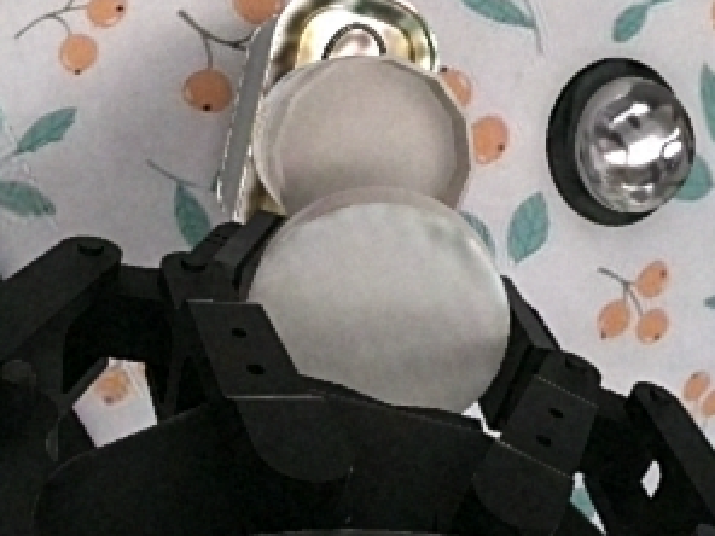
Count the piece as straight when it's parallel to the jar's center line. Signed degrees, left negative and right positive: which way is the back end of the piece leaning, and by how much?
-14°
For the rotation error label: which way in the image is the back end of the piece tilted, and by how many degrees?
Left, 14°
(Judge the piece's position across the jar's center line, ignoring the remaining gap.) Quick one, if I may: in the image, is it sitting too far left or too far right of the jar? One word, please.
left
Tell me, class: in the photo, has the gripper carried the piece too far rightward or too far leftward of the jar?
It has carried it too far leftward.
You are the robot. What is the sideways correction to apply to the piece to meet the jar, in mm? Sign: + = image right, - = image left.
+4 mm
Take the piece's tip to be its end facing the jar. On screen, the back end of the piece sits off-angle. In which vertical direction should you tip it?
Up
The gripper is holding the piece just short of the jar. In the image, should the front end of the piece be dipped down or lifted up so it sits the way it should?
down
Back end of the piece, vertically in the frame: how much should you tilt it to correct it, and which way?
5°, up
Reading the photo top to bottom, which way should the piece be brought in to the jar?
Toward the top
